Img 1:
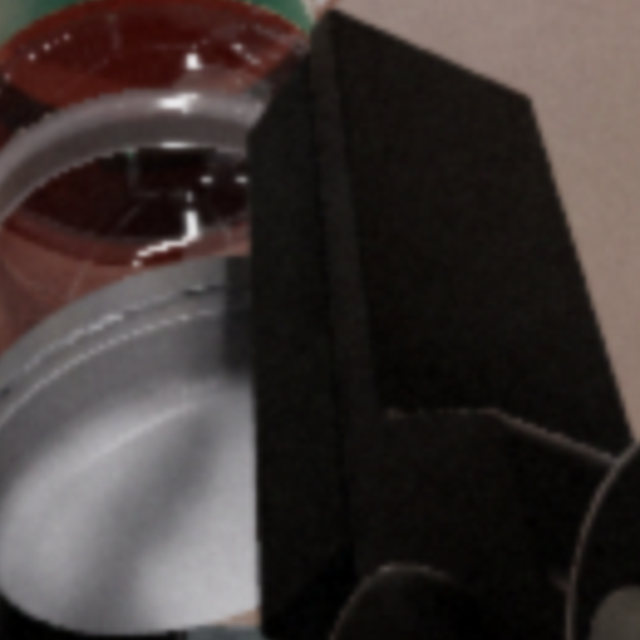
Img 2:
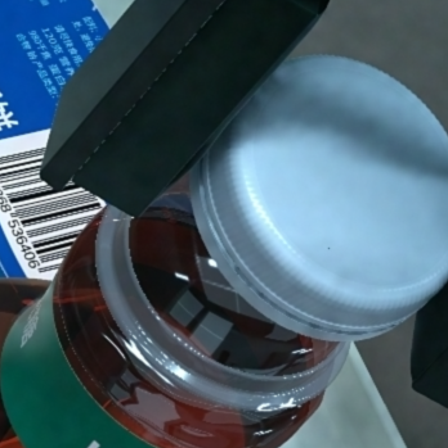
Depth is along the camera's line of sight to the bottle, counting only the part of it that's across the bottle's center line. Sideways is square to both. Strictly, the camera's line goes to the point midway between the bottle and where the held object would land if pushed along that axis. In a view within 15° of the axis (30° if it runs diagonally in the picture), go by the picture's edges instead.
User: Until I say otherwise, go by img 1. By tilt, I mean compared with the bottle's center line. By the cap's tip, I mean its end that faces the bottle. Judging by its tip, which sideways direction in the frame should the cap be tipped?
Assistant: Right

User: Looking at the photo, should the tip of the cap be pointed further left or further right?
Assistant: It should be pointed further right.

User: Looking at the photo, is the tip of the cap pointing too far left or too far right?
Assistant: It's pointing too far left.

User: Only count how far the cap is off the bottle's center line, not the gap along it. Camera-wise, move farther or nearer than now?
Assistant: Farther

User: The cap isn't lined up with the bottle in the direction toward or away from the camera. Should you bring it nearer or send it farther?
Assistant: Farther

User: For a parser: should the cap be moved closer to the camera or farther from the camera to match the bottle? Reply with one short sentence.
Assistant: It should be moved farther from the camera.
